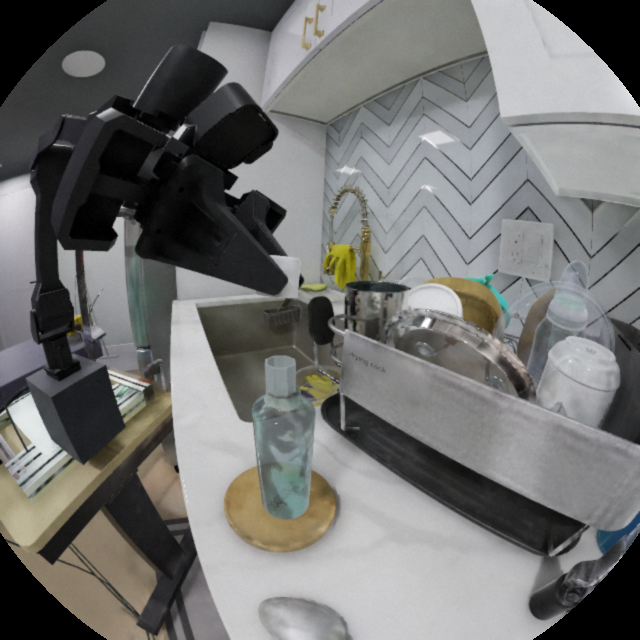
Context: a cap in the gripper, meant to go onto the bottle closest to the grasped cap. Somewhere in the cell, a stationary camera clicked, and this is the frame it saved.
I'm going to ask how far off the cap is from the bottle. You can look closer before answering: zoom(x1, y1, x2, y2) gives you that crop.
zoom(180, 250, 340, 410)
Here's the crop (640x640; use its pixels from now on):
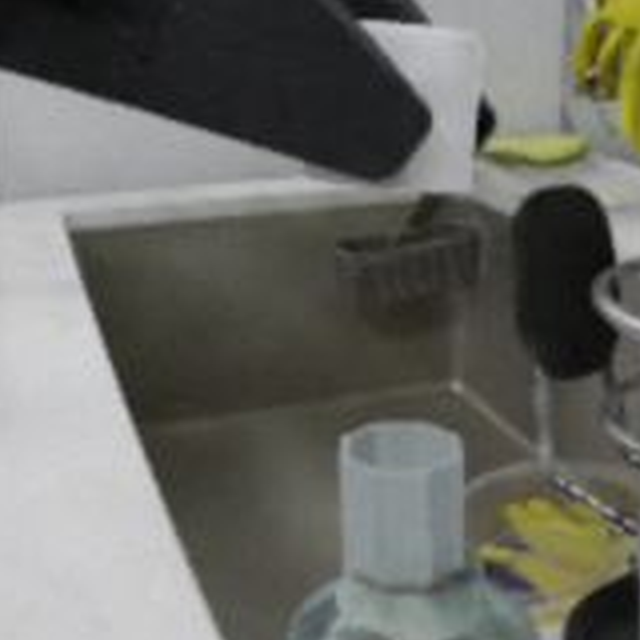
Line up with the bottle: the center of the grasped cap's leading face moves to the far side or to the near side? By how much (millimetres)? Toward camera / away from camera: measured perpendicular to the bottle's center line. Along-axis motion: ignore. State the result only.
near side, 10.7 mm
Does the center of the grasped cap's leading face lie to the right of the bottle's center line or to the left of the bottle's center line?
left
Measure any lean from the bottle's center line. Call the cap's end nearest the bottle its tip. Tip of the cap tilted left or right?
Left
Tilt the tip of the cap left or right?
Right
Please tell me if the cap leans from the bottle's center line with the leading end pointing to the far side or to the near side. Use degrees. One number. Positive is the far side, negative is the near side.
-7
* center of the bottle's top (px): (400, 447)
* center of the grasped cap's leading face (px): (386, 183)
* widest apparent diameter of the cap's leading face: 167 px
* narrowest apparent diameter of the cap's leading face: 11 px
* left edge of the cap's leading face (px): (303, 176)
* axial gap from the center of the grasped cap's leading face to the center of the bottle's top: 34.4 mm
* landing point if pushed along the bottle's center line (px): (387, 416)
